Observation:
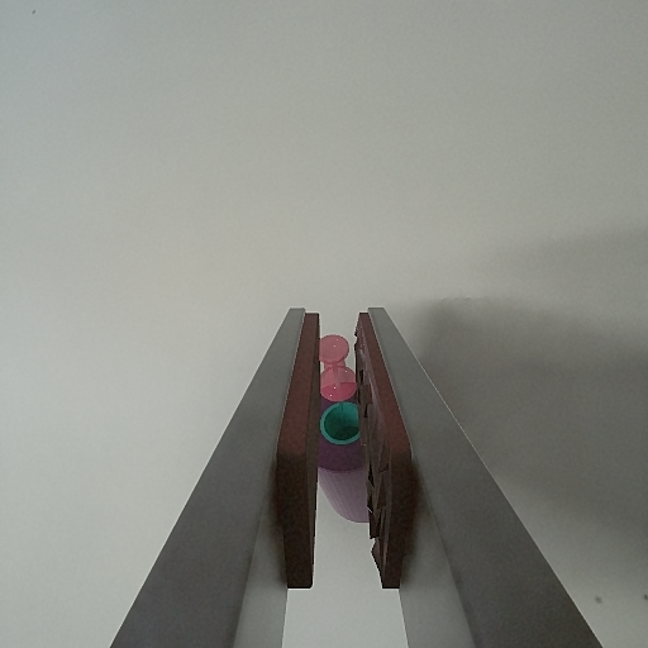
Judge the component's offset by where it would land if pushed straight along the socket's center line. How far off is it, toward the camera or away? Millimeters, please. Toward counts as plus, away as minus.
-2 mm

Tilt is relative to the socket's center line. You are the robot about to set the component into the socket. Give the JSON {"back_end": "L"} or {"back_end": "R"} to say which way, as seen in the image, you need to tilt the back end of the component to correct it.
{"back_end": "L"}

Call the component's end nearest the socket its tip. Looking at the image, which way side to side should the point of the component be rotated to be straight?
Right

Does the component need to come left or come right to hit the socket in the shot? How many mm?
Left, 1 mm

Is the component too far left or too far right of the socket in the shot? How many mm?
Right, 1 mm

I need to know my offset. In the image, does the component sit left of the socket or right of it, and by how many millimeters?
Right of it, 1 mm
